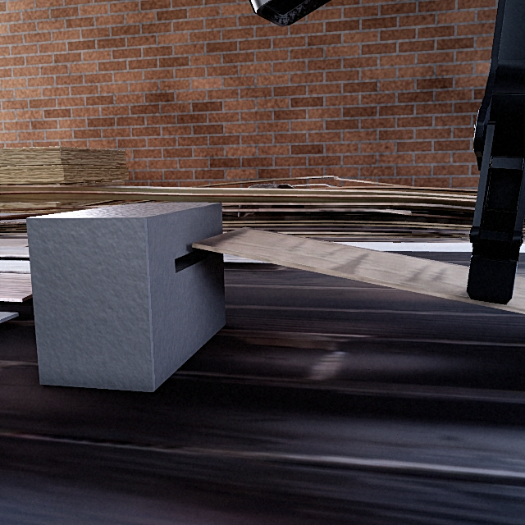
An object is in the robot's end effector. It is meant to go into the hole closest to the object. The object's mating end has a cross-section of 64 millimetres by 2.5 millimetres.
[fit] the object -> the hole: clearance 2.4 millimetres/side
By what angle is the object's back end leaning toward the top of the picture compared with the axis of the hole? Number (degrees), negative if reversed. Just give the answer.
-9
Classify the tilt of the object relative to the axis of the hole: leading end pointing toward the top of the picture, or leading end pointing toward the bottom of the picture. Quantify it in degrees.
9° up
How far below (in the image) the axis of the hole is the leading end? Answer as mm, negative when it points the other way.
-12
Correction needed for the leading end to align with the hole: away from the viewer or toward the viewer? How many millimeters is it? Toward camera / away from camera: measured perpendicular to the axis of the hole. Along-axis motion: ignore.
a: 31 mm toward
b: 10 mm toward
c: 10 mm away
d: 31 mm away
b
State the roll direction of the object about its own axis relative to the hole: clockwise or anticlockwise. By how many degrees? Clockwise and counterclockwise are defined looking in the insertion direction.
3° anticlockwise
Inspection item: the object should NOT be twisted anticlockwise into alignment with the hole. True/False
True
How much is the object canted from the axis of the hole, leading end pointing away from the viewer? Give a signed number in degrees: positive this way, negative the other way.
10
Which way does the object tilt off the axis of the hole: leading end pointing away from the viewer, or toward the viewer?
away
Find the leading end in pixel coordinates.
(221, 236)
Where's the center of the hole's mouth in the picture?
(197, 256)
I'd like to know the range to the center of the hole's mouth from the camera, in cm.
32.5 cm
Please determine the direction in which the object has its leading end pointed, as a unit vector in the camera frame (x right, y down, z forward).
[-0.91, -0.18, 0.38]
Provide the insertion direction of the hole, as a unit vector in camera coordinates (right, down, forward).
[-0.98, -0.02, 0.22]
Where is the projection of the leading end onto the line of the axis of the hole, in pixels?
(215, 256)
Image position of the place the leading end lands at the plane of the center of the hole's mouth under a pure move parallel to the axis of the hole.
(203, 236)
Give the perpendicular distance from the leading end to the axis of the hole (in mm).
15
